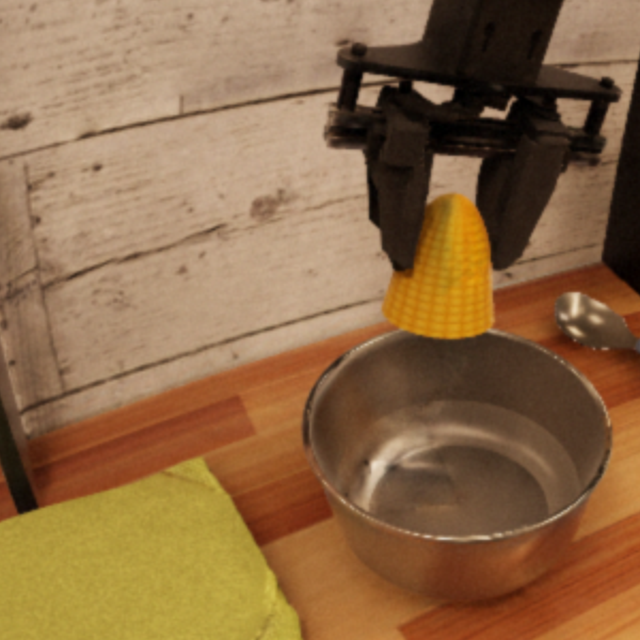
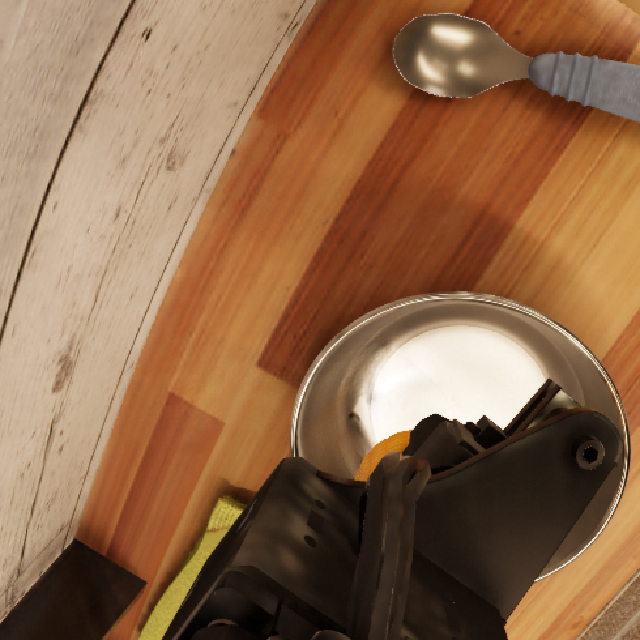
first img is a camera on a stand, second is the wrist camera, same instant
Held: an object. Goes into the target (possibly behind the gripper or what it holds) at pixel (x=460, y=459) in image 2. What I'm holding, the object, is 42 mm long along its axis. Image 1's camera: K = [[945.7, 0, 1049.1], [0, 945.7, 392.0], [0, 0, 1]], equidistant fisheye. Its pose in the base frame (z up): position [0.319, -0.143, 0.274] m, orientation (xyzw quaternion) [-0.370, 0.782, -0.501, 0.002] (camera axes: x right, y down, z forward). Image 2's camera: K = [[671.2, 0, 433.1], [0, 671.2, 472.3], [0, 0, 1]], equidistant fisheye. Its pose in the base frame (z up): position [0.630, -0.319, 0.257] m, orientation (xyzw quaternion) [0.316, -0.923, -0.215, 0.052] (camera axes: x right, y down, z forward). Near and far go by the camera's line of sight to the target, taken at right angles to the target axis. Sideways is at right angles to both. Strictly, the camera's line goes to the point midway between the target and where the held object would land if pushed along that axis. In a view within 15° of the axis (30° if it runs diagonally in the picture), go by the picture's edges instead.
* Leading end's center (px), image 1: (437, 313)
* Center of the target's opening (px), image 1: (456, 417)
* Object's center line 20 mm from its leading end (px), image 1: (445, 257)
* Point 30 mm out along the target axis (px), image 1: (457, 347)
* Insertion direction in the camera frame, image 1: [-0.37, 0.79, 0.50]
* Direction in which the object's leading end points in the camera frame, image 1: [-0.35, 0.89, 0.31]
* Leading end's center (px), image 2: (422, 497)
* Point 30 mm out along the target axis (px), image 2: (460, 500)
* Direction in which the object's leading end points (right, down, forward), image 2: [0.05, -0.23, 0.97]
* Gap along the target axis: 37.3 mm
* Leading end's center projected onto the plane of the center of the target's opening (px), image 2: (428, 446)
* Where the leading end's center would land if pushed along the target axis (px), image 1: (437, 400)
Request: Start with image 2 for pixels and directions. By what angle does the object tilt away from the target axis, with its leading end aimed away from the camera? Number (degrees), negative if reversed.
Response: 12.3
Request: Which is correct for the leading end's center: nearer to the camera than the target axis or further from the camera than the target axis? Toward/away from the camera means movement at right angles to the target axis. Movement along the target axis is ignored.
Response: Nearer
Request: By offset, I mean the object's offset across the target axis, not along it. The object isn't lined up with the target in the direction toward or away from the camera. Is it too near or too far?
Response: Too near
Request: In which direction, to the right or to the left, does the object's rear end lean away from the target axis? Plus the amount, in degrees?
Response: 1.5 degrees left
